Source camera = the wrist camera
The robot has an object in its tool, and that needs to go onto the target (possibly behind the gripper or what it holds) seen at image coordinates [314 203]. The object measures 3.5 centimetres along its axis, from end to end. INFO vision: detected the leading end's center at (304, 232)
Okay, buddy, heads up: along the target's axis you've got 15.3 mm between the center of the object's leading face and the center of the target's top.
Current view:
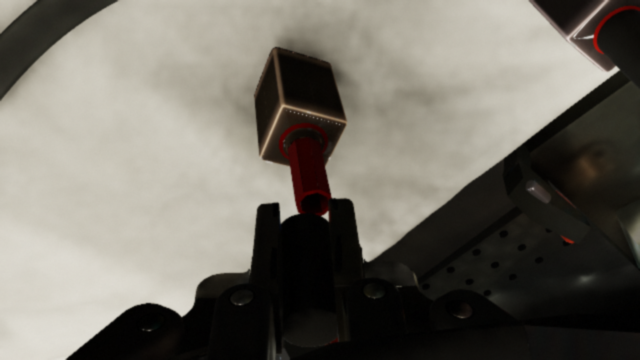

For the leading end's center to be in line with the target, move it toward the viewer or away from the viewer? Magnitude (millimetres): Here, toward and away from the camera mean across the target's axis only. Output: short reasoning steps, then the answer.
Leading end at (304, 232), target at (314, 203)
Gap along the axis ≈ 15.3 mm
Pushed straight on, it lands at (299, 198)
Its miss has a component of 7.8 px toward the viewer
Scale that way ≈ 2.21 px/mm
Offset = 7.8 / 2.21 = 3.5 mm
Final answer: 3.5 mm away

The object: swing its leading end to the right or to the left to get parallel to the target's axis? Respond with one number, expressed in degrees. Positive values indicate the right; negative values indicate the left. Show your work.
Leading end at (304, 232)
30 mm back along its center line: (310, 313)
If it were straight, that would be at (317, 314)
The difference has a component of 6.3 px to the left
At about 3.78 px/mm, that's 6.3 / 3.78 = 1.7 mm
Its tail end leans asin(1.7 / 30) = 3° that way, so its leading end points to the right
Final answer: -3

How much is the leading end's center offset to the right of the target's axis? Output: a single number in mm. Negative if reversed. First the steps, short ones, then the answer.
Leading end at (304, 232), target at (314, 203)
Gap along the axis ≈ 15.3 mm
Pushed straight on, it lands at (299, 198)
Its miss has a component of 13.8 px to the left
Scale that way ≈ 3.07 px/mm
Offset = 13.8 / 3.07 = 4.5 mm
Final answer: -4.5

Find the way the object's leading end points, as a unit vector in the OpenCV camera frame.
[-0.07, -0.64, 0.76]

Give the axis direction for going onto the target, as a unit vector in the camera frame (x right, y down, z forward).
[-0.13, -0.66, 0.74]

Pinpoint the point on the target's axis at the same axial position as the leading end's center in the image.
(320, 237)
